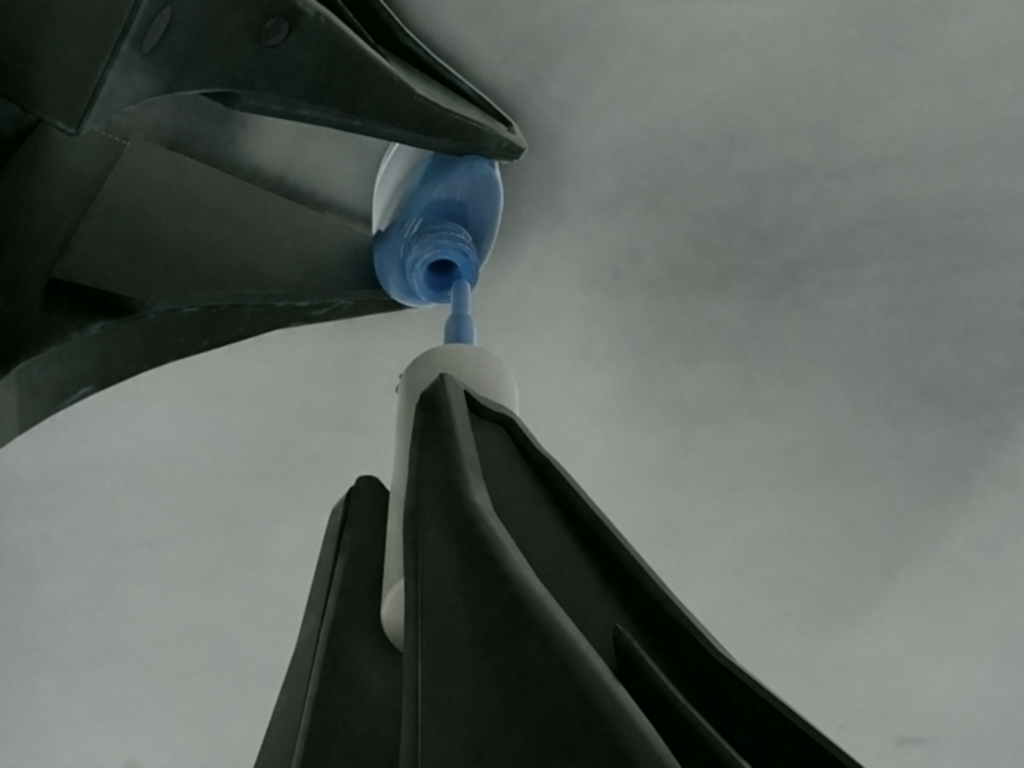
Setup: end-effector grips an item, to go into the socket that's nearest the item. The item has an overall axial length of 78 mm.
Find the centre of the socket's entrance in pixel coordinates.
(443,276)
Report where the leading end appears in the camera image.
(461,282)
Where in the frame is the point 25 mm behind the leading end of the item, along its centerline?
(458,360)
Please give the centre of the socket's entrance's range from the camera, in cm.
18.4 cm
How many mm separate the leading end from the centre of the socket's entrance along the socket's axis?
5.9 mm
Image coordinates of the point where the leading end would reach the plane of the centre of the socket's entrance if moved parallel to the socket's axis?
(459,267)
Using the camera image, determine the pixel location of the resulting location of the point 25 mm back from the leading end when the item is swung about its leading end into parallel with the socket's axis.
(470,358)
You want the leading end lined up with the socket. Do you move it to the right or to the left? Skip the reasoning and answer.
left
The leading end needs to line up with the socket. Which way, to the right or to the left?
left
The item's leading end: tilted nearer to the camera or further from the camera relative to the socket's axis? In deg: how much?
0 deg
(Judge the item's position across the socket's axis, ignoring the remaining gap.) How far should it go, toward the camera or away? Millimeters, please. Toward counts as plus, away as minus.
-1.3 mm
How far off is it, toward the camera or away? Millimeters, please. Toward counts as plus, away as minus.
+1.3 mm
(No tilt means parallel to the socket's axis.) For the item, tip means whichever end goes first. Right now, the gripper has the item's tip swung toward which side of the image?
Right
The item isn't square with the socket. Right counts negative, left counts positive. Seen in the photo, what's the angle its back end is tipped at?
4°
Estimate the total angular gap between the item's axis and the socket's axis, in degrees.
4 deg
